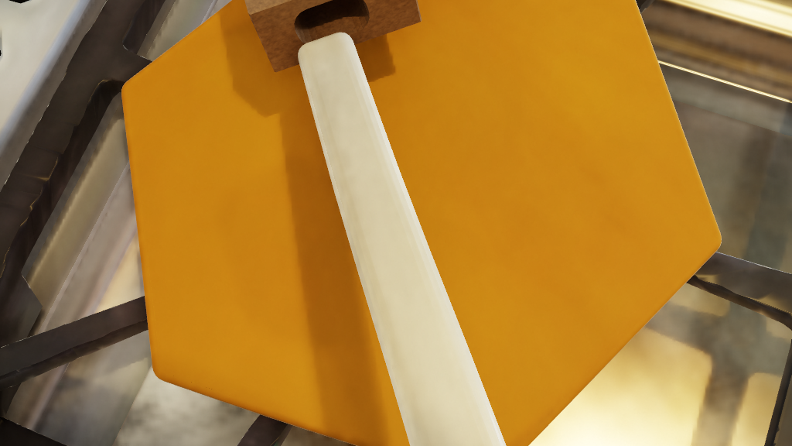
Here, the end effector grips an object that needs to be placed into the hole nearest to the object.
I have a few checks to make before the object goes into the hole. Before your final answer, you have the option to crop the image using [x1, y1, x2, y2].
[190, 0, 440, 250]
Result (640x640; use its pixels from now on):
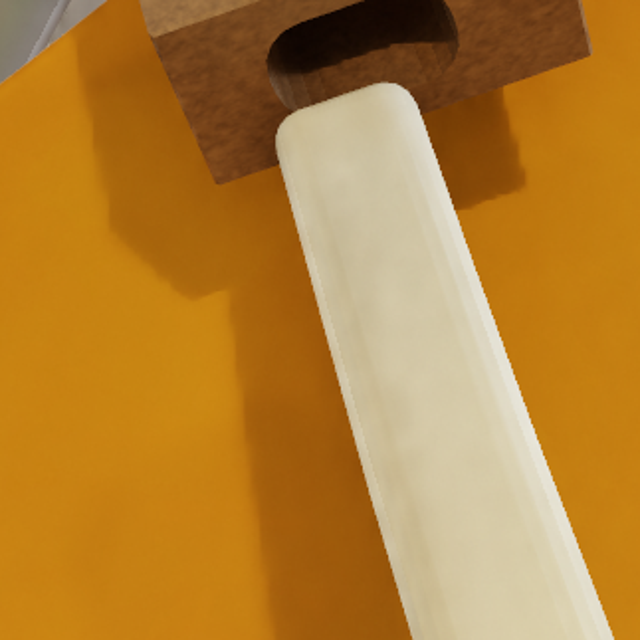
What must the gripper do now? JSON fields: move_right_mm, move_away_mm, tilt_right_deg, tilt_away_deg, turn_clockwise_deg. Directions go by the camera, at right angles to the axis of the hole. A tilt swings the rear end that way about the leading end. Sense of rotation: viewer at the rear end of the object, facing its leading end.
{"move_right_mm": 4.1, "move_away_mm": -2.0, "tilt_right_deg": 0, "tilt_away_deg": 10, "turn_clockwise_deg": 0}
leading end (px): [343, 116]
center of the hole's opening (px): [363, 53]
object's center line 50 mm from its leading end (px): [445, 429]
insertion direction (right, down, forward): [-0.27, -0.79, 0.55]
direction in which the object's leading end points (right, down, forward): [-0.23, -0.68, 0.69]
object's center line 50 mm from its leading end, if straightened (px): [469, 490]
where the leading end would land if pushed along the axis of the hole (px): [330, 80]
